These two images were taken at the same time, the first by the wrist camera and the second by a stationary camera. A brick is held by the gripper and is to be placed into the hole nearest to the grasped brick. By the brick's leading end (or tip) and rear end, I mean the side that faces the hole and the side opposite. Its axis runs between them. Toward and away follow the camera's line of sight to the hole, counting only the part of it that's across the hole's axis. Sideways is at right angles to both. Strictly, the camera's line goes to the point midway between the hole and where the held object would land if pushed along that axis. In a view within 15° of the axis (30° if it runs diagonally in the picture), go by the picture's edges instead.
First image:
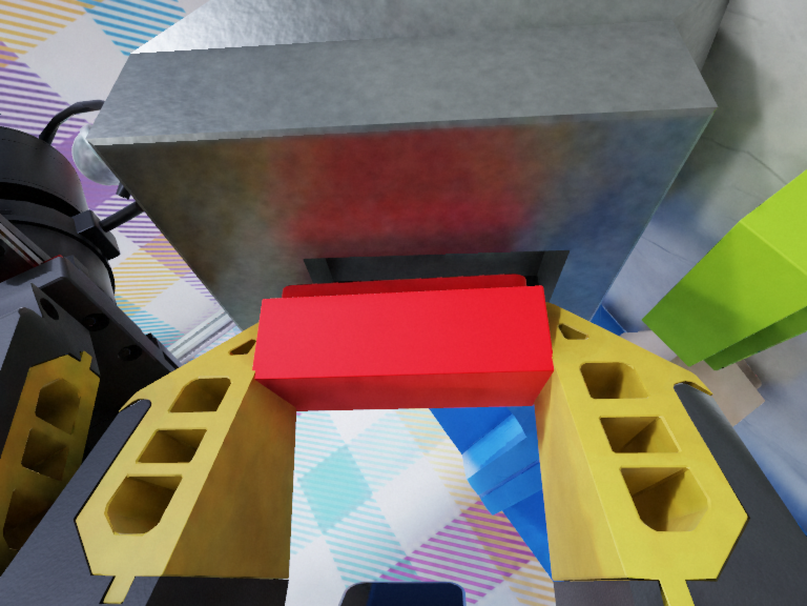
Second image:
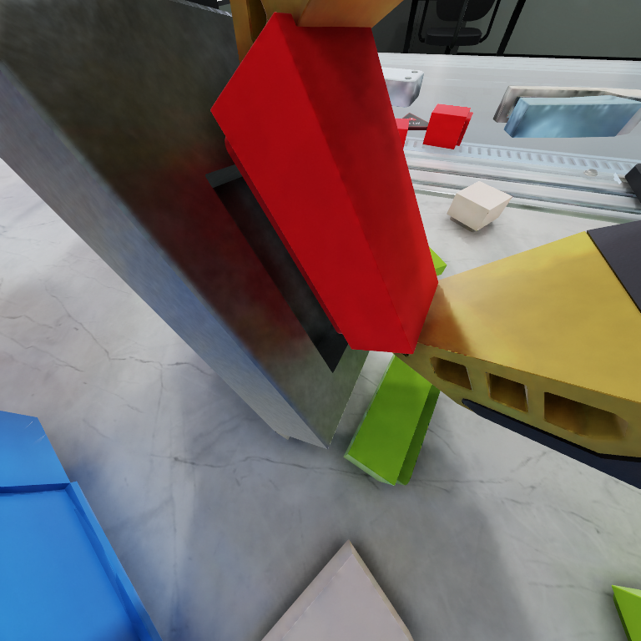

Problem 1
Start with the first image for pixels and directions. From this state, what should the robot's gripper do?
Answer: Swing the brick's rear end 5.1° towards the camera, pivoting on its leading end. Turn it 2.2° clockwise, as seen from its rear end. Shift the brick 0.0077 m right and 0.0027 m away from the camera. Then push it straight in.
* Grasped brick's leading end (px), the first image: [405, 302]
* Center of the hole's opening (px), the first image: [434, 290]
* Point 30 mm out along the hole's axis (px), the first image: [437, 396]
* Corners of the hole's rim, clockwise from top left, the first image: [302, 258], [570, 250], [543, 315], [329, 321]
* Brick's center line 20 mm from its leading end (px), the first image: [405, 377]
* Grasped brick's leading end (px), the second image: [317, 237]
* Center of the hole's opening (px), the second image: [310, 268]
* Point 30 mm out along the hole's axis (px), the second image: [404, 241]
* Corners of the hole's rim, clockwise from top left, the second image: [204, 174], [285, 147], [363, 314], [332, 373]
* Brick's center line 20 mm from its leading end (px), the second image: [378, 215]
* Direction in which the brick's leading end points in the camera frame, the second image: [-0.74, 0.02, 0.68]
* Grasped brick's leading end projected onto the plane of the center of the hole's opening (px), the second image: [303, 242]
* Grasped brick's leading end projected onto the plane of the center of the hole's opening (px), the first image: [405, 284]
